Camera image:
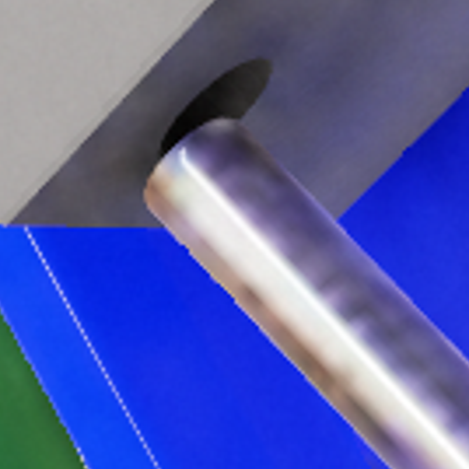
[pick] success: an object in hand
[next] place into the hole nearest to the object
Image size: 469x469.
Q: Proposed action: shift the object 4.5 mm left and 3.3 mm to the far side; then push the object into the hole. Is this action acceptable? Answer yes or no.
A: No. That move goes the wrong way. Swing the object's rear end 2 deg to the far side, pivoting on its leading end. Shift the object 4.5 mm right and 3.3 mm to the far side. Then guide it straight in.
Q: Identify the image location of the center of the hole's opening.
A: (216,110)
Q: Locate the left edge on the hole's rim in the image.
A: (161,160)
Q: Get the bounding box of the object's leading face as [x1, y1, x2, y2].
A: [140, 113, 238, 205]
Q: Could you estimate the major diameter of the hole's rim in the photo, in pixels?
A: 145
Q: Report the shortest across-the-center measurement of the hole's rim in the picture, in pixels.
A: 46
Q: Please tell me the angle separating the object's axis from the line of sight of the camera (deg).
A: 70
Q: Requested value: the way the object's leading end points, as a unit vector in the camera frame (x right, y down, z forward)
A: [-0.68, -0.72, 0.11]
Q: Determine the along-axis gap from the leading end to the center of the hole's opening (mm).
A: 2.7
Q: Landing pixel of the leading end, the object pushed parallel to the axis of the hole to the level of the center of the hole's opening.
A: (169,137)
